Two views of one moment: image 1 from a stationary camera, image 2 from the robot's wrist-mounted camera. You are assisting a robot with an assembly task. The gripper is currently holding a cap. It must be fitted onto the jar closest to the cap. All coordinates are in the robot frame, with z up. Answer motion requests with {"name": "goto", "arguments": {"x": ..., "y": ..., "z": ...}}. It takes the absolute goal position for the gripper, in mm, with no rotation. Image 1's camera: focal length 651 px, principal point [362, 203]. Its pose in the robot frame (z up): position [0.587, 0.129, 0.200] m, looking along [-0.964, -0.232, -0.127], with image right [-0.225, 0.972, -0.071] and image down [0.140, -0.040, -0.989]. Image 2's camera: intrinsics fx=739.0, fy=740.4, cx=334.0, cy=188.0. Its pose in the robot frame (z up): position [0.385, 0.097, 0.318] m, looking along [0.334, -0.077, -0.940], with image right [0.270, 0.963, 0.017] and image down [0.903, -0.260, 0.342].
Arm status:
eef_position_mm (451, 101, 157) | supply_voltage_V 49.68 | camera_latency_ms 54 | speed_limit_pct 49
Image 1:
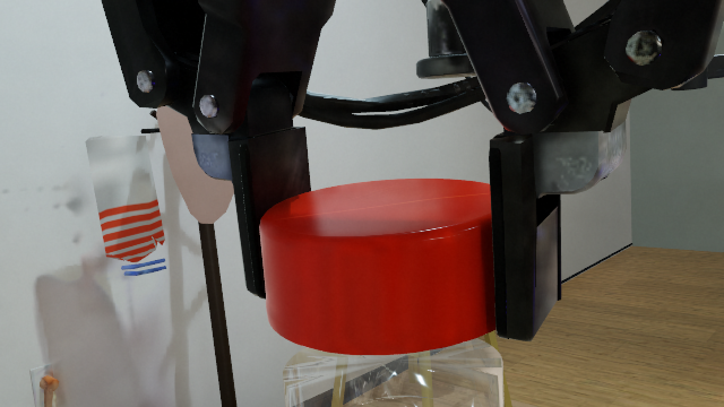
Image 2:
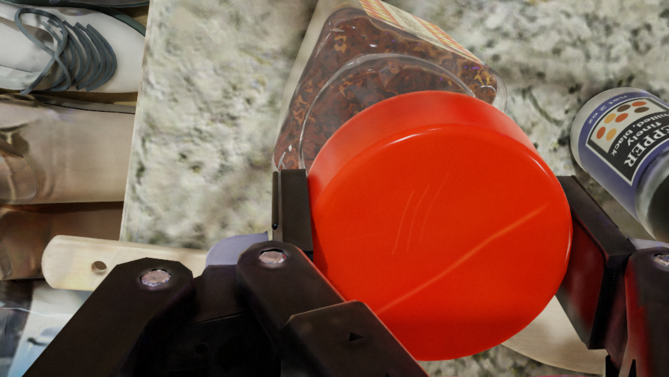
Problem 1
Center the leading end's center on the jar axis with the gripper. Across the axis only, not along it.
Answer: {"name": "goto", "arguments": {"x": 447, "y": 98, "z": 157}}

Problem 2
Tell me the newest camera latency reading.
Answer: 54 ms
